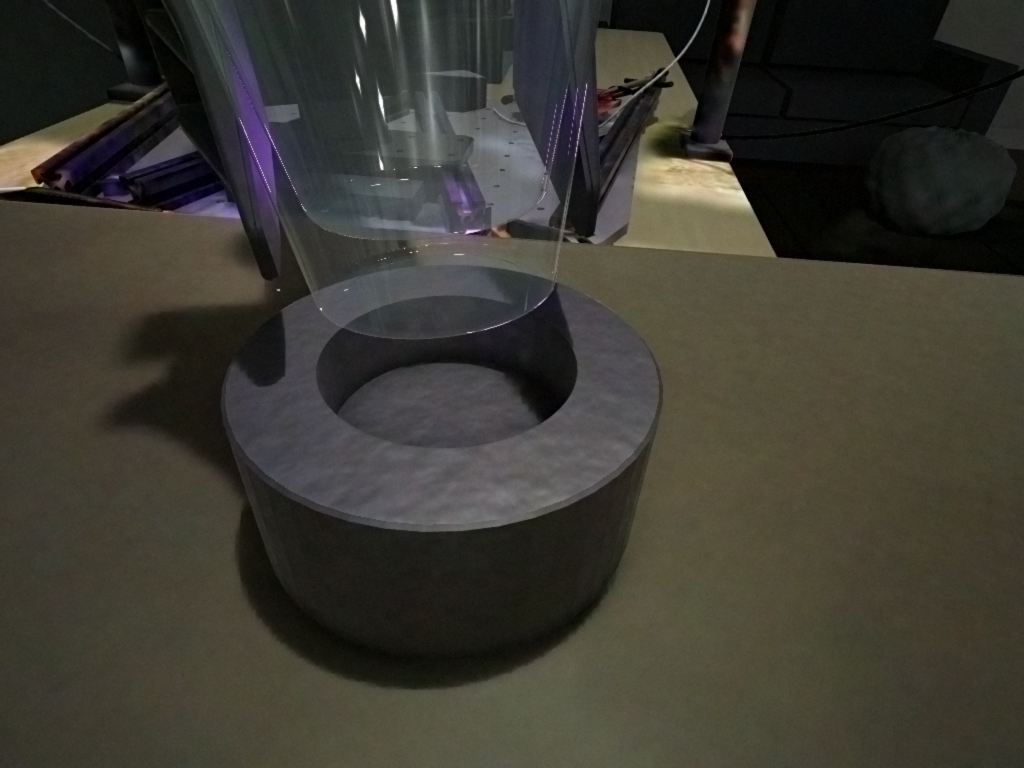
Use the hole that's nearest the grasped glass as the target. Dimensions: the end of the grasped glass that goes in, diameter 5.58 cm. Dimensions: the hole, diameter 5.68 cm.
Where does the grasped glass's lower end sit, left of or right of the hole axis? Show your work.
Leading end at (438, 288), hole at (449, 358)
Gap along the axis ≈ 15.2 mm
Pushed straight in, it lands at (440, 347)
Its miss has a component of 8.4 px left
Scale that way ≈ 4.48 px/mm
Offset = 8.4 / 4.48 = 1.9 mm
Answer: left
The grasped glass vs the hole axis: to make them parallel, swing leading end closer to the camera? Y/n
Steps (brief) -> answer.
If it were straight, the grasped glass would be seen about 61° from end-on
It's seen about 68° from end-on
Its top leans 68 - 61 = 7° farther from the camera, so its leading end points closer to the camera
Answer: no
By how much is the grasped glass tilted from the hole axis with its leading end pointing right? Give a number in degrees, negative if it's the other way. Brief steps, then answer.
Leading end at (438, 288)
30 mm back along its center line: (420, 136)
If it were straight, that would be at (432, 140)
The difference has a component of 12.8 px left
At about 5.52 px/mm, that's 12.8 / 5.52 = 2.3 mm
Its top leans asin(2.3 / 30) = 4° that way, so its leading end points right
Answer: 4
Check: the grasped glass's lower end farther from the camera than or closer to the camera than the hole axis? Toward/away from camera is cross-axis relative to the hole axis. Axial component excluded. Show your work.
Leading end at (438, 288), hole at (449, 358)
Gap along the axis ≈ 15.2 mm
Pushed straight in, it lands at (440, 347)
Its miss has a component of 11.5 px farther from the camera
Scale that way ≈ 2.54 px/mm
Offset = 11.5 / 2.54 = 4.5 mm
Answer: farther
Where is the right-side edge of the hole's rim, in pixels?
(575, 355)
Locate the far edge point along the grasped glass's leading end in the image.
(438, 249)
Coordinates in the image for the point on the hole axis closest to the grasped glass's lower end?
(447, 298)
